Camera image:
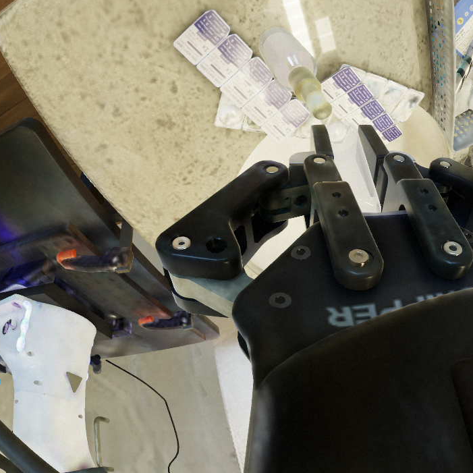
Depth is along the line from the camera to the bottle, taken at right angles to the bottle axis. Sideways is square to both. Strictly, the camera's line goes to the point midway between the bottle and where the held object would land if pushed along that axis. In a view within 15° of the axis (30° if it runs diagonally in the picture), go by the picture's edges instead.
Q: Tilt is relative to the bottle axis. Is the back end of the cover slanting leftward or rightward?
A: It slants leftward.

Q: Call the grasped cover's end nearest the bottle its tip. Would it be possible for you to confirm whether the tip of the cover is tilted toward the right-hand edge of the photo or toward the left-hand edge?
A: It is tilted toward the right-hand edge.

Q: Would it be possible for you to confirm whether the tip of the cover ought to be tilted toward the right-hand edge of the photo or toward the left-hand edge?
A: It ought to be tilted toward the left-hand edge.

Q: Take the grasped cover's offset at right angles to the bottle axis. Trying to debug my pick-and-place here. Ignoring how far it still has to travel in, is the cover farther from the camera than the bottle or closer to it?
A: Farther
